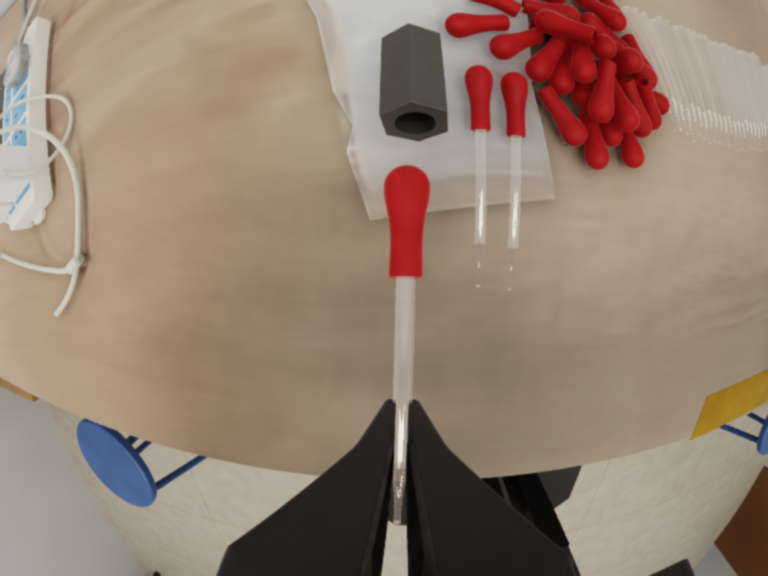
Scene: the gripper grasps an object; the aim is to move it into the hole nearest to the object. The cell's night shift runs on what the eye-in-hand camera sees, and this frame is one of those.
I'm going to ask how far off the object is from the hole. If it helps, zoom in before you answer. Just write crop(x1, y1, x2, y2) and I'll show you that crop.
crop(200, 20, 530, 350)
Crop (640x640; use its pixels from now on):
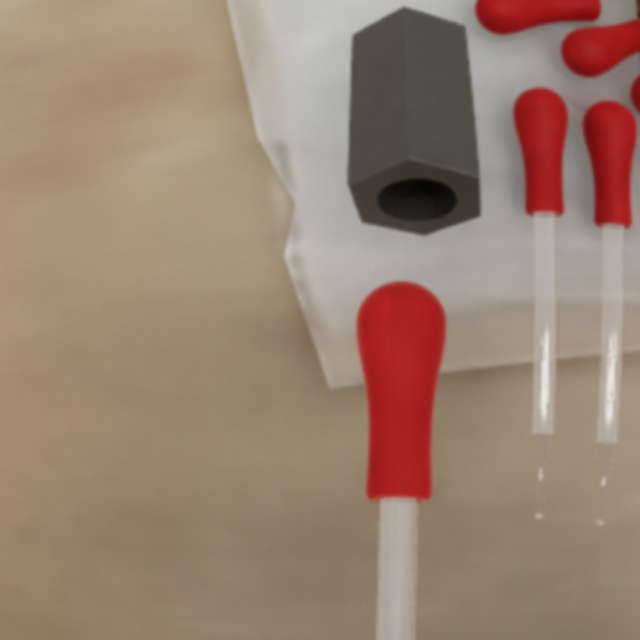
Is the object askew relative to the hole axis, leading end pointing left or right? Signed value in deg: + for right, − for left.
0.6
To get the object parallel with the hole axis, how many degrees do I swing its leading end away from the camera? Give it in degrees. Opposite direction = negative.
-0.2
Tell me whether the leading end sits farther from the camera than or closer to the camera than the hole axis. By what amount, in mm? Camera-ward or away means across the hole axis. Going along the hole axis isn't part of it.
10 mm closer
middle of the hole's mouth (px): [417, 200]
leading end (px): [401, 285]
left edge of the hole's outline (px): [376, 201]
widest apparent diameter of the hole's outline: 81 px
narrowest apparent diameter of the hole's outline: 43 px
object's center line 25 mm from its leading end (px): [400, 423]
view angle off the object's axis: 63.9°
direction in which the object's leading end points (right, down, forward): [0.03, -1.00, 0.09]
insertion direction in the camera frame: [0.02, -1.00, 0.09]
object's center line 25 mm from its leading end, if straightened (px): [401, 423]
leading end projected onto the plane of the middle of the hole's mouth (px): [400, 174]
